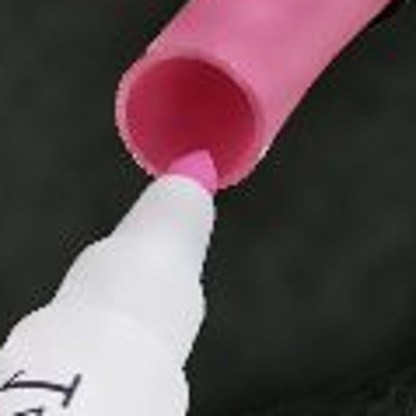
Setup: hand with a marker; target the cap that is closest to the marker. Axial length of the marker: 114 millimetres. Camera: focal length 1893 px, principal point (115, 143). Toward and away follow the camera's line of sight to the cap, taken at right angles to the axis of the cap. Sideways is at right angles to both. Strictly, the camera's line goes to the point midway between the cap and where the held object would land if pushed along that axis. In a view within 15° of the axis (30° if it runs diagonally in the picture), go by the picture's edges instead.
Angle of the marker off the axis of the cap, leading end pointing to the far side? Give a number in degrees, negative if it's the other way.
-3.8

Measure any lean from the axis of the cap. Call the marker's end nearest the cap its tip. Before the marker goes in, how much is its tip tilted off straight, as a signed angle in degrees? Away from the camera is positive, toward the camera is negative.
-3.8°

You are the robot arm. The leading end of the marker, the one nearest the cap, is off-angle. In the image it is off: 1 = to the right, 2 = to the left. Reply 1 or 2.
2

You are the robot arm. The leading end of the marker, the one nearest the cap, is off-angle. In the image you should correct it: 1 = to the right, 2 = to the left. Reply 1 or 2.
1

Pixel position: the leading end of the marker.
(204, 154)

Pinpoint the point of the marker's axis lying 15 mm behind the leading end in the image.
(141, 285)

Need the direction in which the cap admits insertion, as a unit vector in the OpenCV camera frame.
[0.34, -0.41, 0.85]

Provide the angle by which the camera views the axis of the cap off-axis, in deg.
30.4

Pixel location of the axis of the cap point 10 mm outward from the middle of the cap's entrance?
(141, 184)

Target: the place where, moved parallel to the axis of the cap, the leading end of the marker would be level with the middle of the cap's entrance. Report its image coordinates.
(217, 136)
